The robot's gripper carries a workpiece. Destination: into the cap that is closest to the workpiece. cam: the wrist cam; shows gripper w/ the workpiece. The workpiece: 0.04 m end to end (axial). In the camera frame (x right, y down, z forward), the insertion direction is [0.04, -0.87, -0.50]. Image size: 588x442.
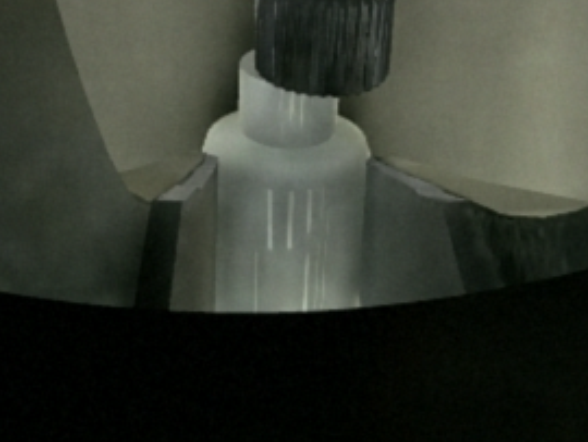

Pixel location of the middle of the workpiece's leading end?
[290, 64]

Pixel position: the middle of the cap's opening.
[321, 70]

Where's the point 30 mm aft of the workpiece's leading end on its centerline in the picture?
[281, 272]

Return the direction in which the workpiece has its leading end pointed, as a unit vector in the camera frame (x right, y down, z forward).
[0.04, -0.88, -0.47]

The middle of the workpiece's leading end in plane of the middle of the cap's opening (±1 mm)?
yes

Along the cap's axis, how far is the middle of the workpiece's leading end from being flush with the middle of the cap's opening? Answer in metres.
0.0003 m

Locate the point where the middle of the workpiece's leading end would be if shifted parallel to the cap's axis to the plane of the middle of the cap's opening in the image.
[290, 62]

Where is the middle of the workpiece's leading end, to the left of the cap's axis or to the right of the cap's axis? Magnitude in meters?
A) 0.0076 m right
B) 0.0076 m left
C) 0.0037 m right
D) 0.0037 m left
D

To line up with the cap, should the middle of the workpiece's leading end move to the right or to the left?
right

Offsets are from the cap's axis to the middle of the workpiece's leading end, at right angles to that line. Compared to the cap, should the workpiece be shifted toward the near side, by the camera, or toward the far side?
Toward the near side, 1.7 mm.

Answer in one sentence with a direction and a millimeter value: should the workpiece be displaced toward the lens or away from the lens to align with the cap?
It should be displaced 1.7 mm toward the lens.
